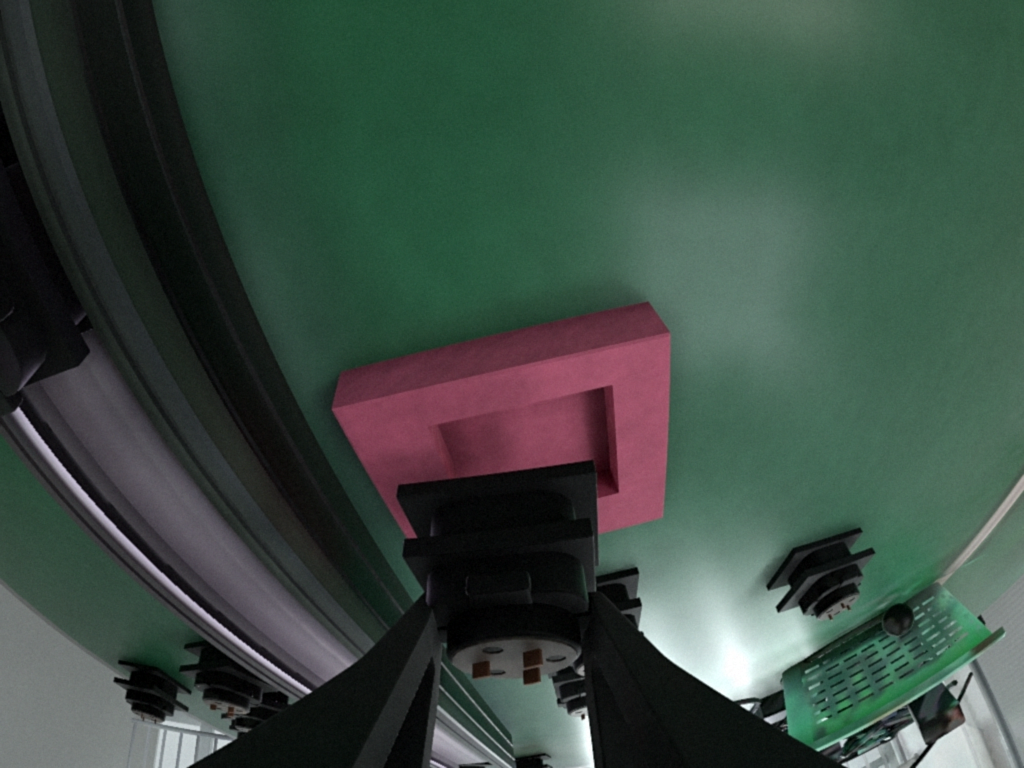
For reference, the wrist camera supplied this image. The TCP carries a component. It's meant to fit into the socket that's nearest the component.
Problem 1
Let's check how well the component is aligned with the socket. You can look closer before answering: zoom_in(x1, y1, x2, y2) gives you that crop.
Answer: zoom_in(250, 320, 680, 750)
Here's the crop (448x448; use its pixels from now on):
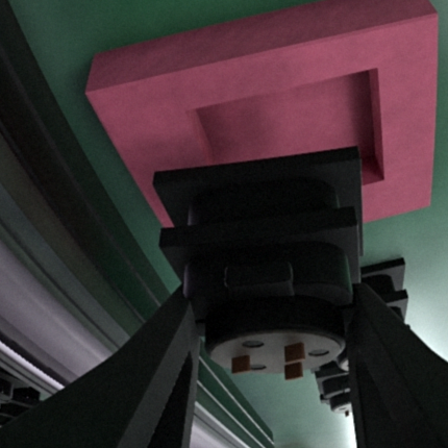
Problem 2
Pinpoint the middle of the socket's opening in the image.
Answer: (295, 150)
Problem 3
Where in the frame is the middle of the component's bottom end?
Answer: (268, 213)
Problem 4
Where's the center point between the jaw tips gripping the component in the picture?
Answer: (273, 304)
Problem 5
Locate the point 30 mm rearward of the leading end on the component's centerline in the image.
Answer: (274, 330)
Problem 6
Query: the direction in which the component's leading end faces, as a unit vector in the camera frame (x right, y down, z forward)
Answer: [-0.05, -0.63, 0.78]
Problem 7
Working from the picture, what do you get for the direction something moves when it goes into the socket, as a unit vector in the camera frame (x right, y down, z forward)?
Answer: [-0.12, -0.61, 0.78]
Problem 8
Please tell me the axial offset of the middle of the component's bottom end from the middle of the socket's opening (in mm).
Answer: 17 mm
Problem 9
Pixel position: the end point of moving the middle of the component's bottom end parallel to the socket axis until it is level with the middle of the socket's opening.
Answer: (261, 161)
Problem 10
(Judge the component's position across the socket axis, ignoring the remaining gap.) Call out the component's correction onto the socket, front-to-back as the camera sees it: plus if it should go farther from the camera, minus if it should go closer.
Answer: -2 mm
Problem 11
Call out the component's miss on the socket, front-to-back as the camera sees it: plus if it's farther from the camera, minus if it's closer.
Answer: +2 mm
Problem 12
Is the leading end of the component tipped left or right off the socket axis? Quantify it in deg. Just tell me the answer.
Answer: right, 4°
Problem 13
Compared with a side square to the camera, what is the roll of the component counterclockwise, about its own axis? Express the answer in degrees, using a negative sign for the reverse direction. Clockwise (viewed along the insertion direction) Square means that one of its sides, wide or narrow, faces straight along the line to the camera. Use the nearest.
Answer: 7
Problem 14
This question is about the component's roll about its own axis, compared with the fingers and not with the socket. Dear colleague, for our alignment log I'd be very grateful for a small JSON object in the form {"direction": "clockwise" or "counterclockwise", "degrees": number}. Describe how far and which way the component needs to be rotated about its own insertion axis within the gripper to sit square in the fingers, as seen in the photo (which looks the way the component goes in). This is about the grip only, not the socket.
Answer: {"direction": "clockwise", "degrees": 9}
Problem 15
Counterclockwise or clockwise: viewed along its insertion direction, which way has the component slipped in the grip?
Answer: It has slipped counterclockwise in the grip.
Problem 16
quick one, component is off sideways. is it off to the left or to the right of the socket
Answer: to the left
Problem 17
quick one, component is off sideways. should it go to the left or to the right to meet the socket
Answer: to the right
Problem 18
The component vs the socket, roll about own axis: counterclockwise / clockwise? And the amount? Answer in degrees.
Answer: clockwise, 2°
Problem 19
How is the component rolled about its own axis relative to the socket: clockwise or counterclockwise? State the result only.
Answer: clockwise
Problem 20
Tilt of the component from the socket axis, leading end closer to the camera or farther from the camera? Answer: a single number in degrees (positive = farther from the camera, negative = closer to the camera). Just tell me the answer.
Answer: 0
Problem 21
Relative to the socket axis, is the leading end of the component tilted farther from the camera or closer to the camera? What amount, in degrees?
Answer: 0°
